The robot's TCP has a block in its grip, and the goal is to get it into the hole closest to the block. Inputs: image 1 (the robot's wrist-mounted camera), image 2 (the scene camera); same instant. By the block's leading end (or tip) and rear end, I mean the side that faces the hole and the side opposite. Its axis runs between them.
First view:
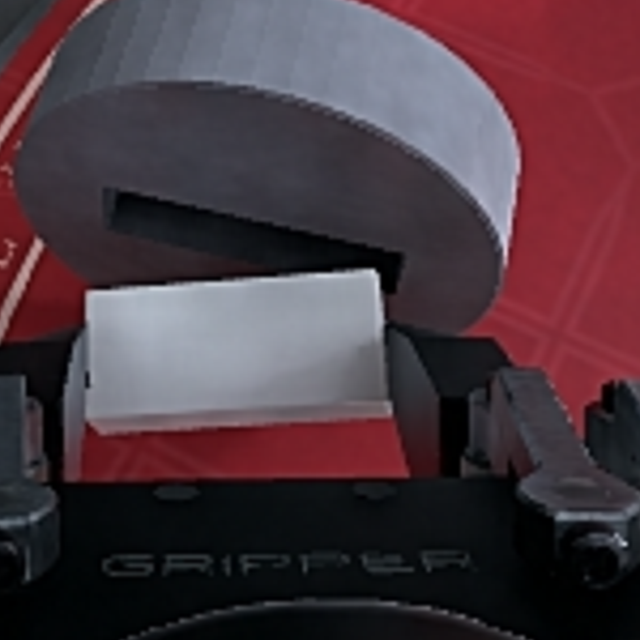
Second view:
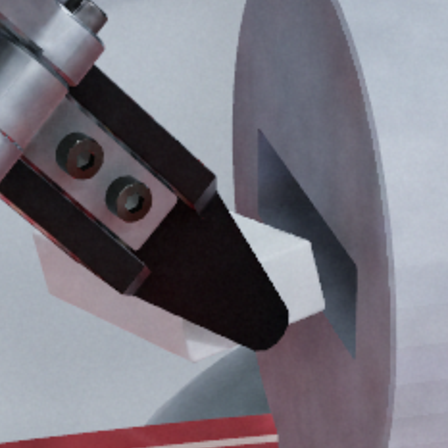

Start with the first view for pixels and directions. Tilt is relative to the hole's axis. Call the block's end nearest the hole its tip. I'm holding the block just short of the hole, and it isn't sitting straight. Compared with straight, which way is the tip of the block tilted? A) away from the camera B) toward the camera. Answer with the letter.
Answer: B
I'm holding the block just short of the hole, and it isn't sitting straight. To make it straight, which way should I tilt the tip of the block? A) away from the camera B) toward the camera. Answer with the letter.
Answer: A
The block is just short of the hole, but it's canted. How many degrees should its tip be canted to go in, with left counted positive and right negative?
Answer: -15.8°
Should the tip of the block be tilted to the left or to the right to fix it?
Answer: The tip should be tilted to the right.
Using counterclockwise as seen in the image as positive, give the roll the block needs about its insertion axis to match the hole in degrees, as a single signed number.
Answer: -10.4
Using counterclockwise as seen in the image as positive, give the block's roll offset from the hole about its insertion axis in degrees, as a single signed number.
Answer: 10.4
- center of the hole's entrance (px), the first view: (249, 241)
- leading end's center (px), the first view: (232, 289)
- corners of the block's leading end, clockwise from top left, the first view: (84, 290), (377, 267), (380, 289), (99, 310)
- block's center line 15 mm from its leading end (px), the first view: (235, 374)
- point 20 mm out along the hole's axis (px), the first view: (223, 340)
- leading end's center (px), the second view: (238, 243)
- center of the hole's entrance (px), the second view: (304, 238)
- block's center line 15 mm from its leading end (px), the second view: (152, 278)
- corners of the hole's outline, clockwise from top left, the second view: (258, 126), (357, 267), (355, 361), (257, 213)
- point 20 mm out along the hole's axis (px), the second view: (176, 252)
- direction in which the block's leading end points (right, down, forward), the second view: [0.85, -0.39, 0.36]
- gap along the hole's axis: 1.02 cm
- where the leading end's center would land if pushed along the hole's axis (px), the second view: (303, 236)
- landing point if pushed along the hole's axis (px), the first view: (245, 240)
